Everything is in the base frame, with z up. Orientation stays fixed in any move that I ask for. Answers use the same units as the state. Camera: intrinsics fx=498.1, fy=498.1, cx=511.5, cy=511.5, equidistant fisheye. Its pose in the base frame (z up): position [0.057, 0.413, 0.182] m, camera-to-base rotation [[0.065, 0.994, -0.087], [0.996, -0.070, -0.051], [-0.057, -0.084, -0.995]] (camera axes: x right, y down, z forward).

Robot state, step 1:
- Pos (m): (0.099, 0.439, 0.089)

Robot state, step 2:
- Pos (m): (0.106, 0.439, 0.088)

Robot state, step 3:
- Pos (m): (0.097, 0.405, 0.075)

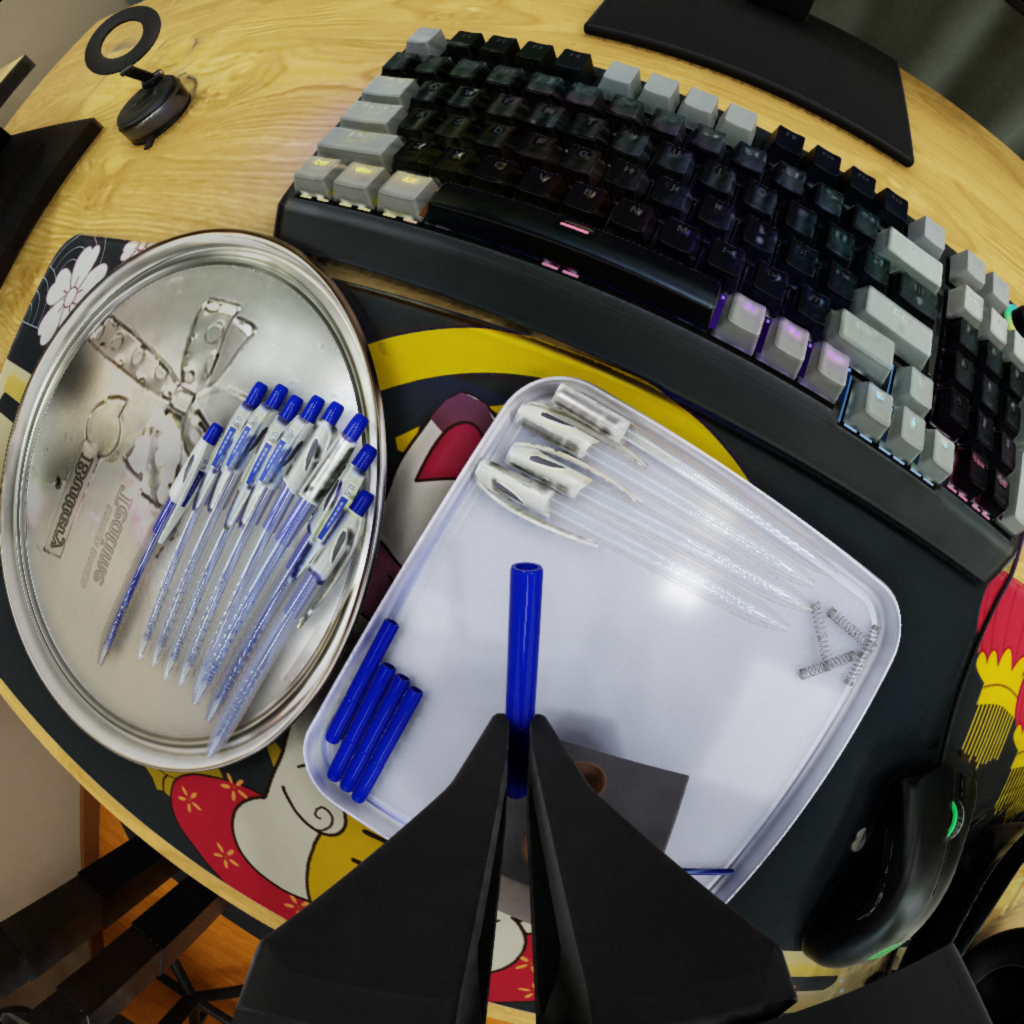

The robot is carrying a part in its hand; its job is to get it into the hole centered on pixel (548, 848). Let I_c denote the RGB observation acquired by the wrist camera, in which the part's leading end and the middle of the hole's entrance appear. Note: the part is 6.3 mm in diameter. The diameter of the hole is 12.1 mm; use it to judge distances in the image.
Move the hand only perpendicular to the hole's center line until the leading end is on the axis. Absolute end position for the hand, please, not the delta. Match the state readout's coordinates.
(0.101, 0.412, 0.081)
